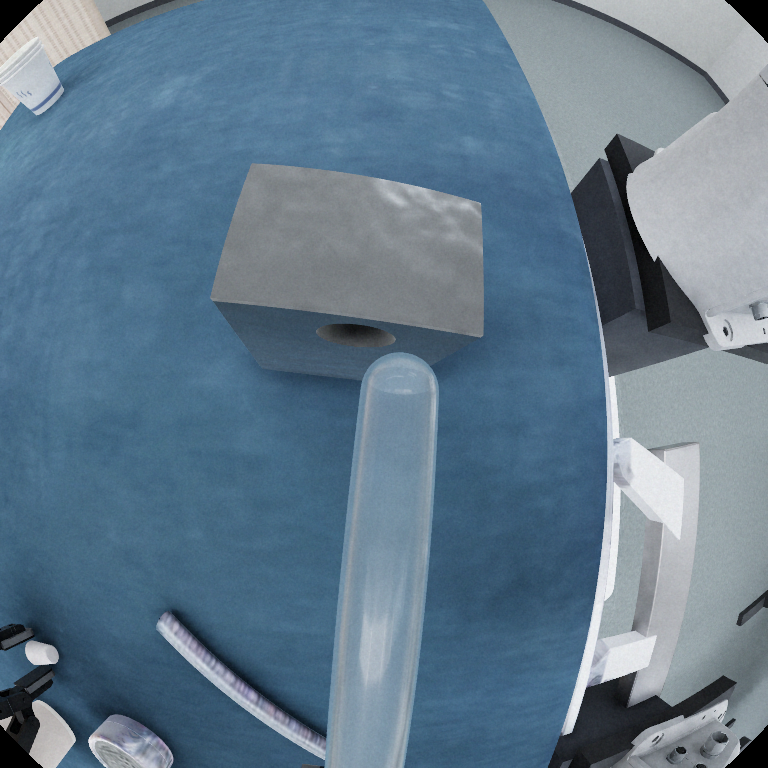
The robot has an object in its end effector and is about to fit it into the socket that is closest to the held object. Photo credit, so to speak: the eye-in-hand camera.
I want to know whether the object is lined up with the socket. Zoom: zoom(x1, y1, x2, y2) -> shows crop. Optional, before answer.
zoom(120, 280, 550, 710)
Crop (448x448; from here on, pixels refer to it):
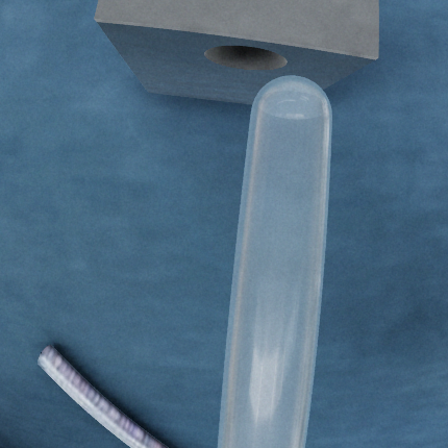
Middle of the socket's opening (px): (245, 59)
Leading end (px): (294, 79)
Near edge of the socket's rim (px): (243, 46)
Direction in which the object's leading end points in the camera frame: [0.09, -0.92, 0.38]
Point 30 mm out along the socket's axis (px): (233, 174)
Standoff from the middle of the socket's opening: 3.7 mm
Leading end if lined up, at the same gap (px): (244, 72)
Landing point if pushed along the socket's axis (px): (295, 66)
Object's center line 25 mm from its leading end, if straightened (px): (286, 173)

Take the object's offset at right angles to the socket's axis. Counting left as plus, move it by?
13.4 mm

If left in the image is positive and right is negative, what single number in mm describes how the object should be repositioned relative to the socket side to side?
+13.4 mm

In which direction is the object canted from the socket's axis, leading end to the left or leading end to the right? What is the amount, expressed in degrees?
1 deg right

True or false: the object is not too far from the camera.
False

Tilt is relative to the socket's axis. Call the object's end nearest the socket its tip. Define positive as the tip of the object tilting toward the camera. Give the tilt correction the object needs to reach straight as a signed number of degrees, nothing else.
13

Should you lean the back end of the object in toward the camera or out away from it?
away
